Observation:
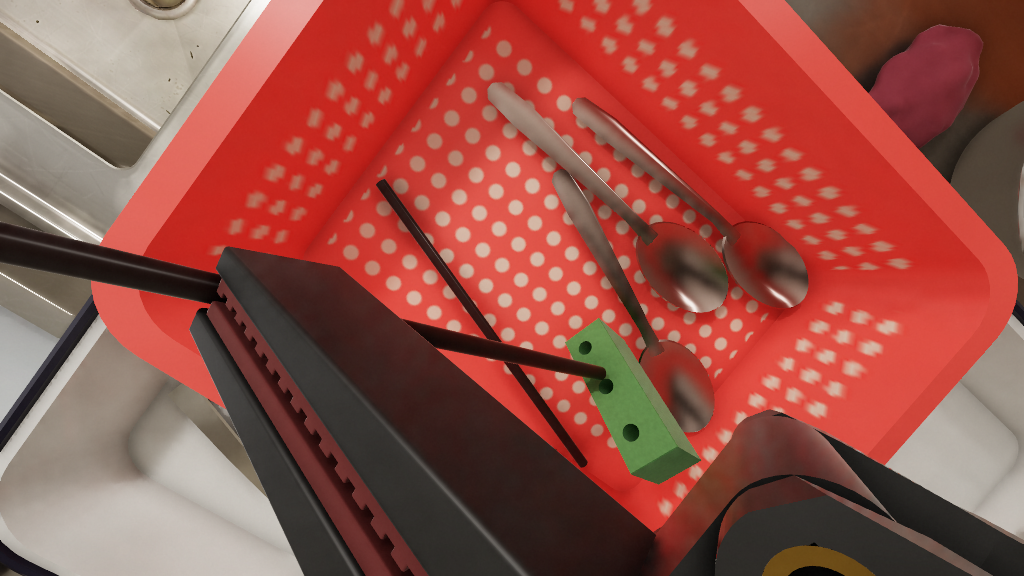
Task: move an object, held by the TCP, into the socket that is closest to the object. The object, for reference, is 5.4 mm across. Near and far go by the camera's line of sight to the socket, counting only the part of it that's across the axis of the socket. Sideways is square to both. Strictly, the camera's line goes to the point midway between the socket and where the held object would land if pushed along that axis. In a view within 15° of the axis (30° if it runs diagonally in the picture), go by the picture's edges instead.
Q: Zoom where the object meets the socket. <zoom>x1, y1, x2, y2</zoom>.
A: <zoom>570, 330, 670, 430</zoom>
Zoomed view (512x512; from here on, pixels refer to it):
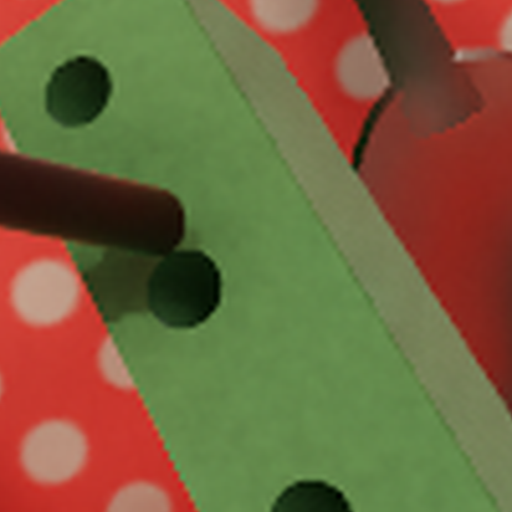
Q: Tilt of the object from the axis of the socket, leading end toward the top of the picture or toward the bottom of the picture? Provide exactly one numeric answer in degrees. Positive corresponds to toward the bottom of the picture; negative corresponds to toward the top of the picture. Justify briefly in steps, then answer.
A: Leading end at (156, 222)
10 mm back along its center line: (84, 206)
If it were straight, that would be at (94, 180)
The difference has a component of 28.1 px toward the bottom of the picture
At about 13.67 px/mm, that's 28.1 / 13.67 = 2.1 mm
Its back end leans asin(2.1 / 10) = 12° that way, so its leading end points toward the top of the picture
=> -12
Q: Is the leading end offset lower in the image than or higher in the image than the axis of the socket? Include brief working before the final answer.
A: Leading end at (156, 222), socket at (184, 289)
Gap along the axis ≈ 5.9 mm
Pushed straight in, it lands at (190, 246)
Its miss has a component of 39.4 px toward the top of the picture
Scale that way ≈ 12.83 px/mm
Offset = 39.4 / 12.83 = 3.1 mm
=> Higher
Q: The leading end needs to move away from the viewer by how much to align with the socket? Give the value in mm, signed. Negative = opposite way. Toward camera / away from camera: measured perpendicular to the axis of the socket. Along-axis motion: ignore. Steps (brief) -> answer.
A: Leading end at (156, 222), socket at (184, 289)
Gap along the axis ≈ 5.9 mm
Pushed straight in, it lands at (190, 246)
Its miss has a component of 17.4 px away from the viewer
Scale that way ≈ 11.6 px/mm
Offset = 17.4 / 11.6 = 1.5 mm
=> -1.5
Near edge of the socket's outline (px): (215, 310)
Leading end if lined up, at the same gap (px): (149, 266)
